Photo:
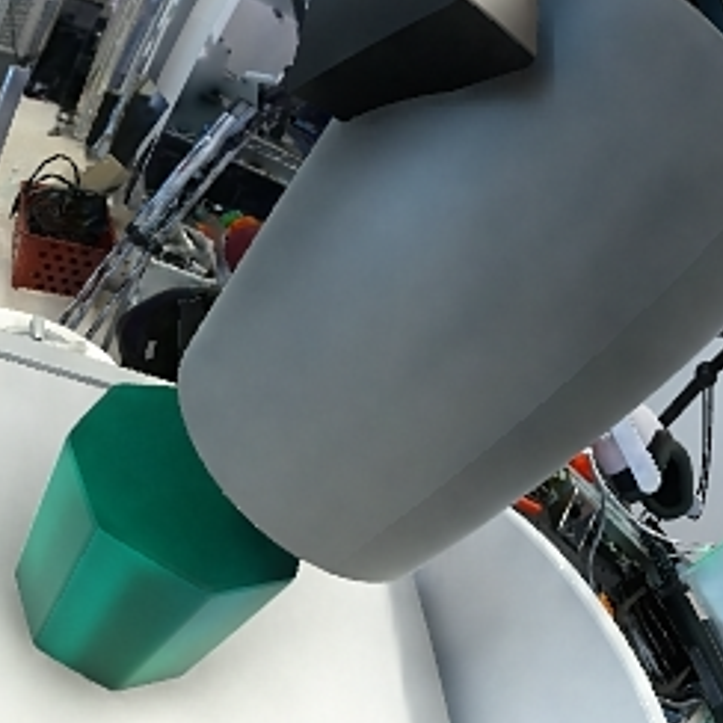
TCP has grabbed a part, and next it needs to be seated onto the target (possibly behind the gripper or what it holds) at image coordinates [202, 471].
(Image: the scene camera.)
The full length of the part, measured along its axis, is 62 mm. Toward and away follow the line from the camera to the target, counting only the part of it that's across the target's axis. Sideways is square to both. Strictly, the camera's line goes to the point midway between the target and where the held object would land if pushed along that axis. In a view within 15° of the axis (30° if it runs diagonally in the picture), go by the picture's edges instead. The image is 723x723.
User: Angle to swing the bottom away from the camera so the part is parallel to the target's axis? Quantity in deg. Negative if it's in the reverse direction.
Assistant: -3

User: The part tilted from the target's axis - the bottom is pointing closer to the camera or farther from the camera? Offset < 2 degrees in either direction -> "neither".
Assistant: Farther

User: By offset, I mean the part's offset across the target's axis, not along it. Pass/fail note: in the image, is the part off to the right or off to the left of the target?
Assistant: Off to the right

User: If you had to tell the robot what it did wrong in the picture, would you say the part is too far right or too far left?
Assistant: I'd say it's too far right.

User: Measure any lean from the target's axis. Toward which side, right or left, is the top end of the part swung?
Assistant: right

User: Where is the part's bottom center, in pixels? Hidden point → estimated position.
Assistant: (319, 440)

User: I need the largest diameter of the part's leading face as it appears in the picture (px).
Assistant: 318 px

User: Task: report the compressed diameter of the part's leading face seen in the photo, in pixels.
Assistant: 183 px

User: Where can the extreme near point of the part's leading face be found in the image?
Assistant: (257, 536)

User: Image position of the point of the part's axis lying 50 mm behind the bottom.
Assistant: (588, 146)

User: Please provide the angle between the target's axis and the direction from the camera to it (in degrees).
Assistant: 49 degrees

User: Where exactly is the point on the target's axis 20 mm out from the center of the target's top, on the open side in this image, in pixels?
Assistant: (270, 373)

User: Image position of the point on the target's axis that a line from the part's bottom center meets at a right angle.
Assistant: (252, 399)
